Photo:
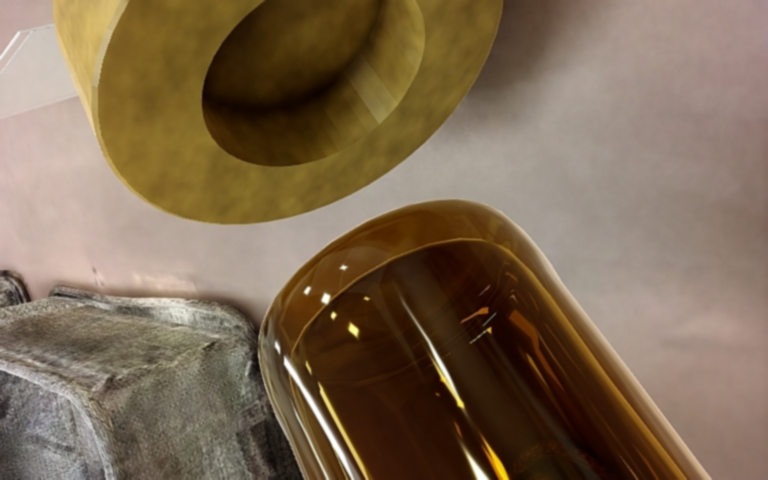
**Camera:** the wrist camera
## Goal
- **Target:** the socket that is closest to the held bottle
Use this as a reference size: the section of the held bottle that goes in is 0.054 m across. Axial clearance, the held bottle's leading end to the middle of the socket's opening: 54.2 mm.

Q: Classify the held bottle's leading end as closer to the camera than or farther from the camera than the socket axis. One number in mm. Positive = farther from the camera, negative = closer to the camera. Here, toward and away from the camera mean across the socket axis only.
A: -4.3
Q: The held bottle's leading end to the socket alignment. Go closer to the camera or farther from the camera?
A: Farther
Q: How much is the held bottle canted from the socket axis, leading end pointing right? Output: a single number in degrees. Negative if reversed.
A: 1
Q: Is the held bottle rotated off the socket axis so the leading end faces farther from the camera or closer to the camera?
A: Farther
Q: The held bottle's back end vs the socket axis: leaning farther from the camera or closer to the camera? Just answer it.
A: Closer
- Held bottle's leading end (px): (384, 289)
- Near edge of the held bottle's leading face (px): (339, 227)
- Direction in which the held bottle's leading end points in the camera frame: [-0.43, -0.72, 0.54]
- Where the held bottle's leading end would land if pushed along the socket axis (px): (269, 96)
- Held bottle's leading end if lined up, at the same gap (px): (441, 264)
